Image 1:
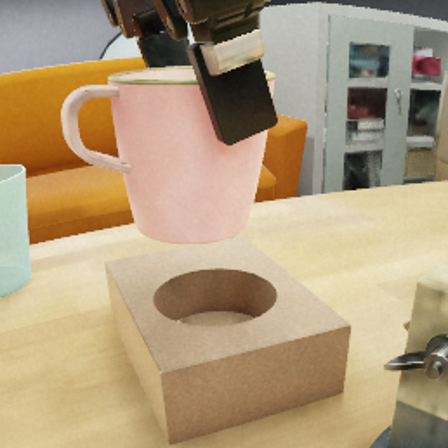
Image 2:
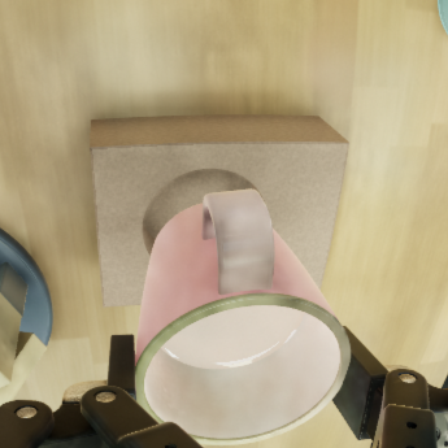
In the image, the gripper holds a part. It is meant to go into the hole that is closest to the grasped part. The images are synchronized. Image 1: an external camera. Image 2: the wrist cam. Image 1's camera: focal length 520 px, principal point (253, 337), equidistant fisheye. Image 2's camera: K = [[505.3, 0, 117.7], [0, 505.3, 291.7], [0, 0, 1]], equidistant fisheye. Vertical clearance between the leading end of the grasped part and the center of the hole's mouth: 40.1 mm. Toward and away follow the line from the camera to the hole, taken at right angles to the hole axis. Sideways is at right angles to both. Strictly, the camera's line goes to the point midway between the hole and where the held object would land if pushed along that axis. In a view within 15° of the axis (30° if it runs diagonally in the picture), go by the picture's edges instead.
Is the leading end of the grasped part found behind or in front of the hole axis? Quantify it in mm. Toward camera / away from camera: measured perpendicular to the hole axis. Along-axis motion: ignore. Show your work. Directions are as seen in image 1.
Image 1: leading end at (192, 223), hole at (215, 294)
Image 2: leading end at (214, 254), hole at (206, 227)
Let g be the gap along the axis, d the offset away from image 1's camera, and s the offset to the right in image 1
s ≈ -9.0 mm
In image 1 it looks 31.7 mm out along the axis: 0.89 g + 0.46 d + 0.01 s = 31.7
In image 2 it looks -0.8 mm across the axis (right is positive): 0.78 d - 0.63 s = -0.8
Solving: g = 40.0 mm, d = -8.3 mm
So: In front, 8.3 mm
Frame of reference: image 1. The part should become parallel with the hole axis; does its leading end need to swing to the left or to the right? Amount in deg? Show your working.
Leading end at (192, 223)
50 mm back along its center line: (191, 111)
If it were straight, that would be at (187, 110)
The difference has a component of 4.0 px to the right
At about 2.47 px/mm, that's 4.0 / 2.47 = 1.6 mm
Its rear end leans asin(1.6 / 50) = 2° that way, so its leading end points to the left
So: Right, 2°
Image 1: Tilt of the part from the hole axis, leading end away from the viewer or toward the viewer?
Away
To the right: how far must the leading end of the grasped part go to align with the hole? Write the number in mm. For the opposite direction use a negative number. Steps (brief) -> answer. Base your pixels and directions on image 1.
Leading end at (192, 223), hole at (215, 294)
Gap along the axis ≈ 40.1 mm
Pushed straight in, it lands at (196, 303)
Its miss has a component of 18.8 px to the left
Scale that way ≈ 2.08 px/mm
Offset = 18.8 / 2.08 = 9.0 mm
So: +9.0
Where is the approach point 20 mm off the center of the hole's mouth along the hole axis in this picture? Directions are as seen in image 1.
(213, 256)
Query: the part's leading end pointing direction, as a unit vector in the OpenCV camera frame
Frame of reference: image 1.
[-0.04, 0.83, 0.56]
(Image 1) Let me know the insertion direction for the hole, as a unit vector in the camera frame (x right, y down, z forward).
[0.00, 0.85, 0.53]
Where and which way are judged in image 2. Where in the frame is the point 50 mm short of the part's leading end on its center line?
(236, 344)
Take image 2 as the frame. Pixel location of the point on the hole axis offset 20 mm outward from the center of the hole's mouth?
(214, 250)
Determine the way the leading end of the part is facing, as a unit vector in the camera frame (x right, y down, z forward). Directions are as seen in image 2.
[0.01, -0.63, 0.78]
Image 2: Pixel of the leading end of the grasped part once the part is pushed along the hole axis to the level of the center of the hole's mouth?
(196, 206)
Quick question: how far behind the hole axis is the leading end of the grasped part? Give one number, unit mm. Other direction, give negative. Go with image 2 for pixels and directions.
-12.2
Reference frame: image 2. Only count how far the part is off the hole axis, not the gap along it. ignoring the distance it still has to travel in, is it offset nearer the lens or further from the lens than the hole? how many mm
nearer the lens, 12.2 mm
